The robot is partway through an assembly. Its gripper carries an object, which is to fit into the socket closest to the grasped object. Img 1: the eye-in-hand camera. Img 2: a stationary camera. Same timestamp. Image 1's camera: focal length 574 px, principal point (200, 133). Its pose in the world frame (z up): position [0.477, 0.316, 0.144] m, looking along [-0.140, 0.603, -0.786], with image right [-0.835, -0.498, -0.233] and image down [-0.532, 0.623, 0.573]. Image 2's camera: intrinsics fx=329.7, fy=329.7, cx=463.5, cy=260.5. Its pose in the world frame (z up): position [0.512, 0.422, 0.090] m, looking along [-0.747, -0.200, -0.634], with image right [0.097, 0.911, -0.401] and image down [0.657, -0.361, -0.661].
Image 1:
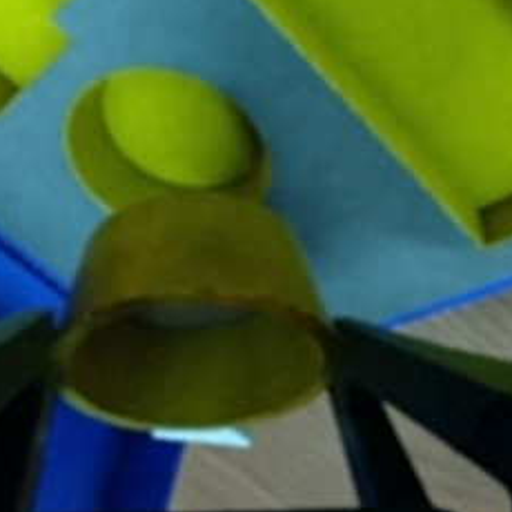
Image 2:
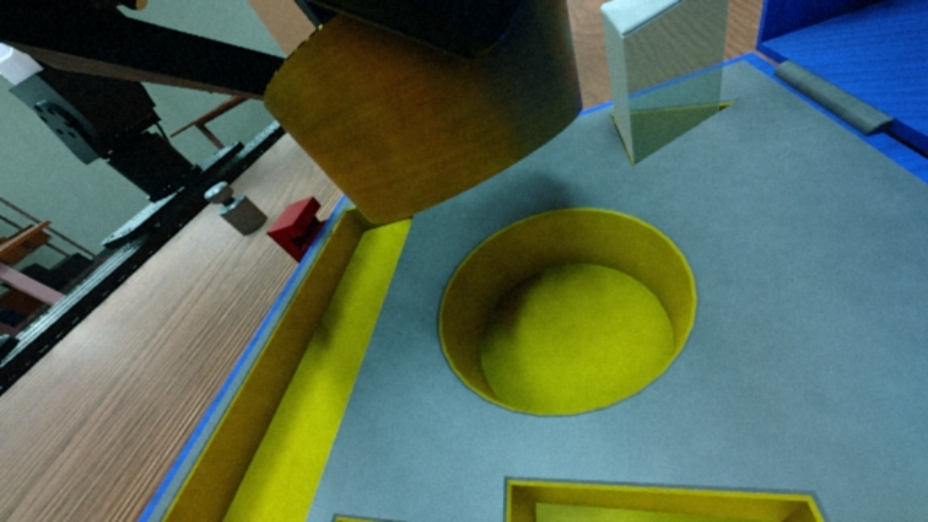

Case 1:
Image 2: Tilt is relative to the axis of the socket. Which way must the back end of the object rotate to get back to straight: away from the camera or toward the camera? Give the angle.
Toward the camera, 16°
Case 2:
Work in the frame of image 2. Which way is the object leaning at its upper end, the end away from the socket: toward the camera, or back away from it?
Back away from it
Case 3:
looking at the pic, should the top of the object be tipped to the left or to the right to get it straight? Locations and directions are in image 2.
right
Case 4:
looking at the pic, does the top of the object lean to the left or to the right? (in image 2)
left
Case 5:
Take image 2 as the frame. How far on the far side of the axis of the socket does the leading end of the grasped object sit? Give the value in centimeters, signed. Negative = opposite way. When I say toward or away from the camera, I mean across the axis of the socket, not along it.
+1.51
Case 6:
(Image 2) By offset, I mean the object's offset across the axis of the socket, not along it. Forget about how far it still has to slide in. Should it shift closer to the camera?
Yes
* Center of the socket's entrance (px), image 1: (164, 163)
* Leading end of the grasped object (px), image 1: (192, 263)
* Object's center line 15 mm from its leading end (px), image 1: (193, 322)
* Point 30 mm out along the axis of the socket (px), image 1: (128, 241)
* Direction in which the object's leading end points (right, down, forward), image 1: [-0.03, -0.67, 0.75]
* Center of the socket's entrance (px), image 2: (546, 287)
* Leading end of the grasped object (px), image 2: (468, 162)
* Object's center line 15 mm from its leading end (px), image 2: (434, 94)
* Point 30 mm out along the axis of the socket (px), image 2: (507, 188)
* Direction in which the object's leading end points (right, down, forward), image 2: [0.46, 0.80, 0.39]
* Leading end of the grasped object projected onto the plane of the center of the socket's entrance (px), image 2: (511, 256)
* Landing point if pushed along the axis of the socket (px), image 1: (219, 178)
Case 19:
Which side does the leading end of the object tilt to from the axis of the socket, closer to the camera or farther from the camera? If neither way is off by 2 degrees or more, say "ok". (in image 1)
ok
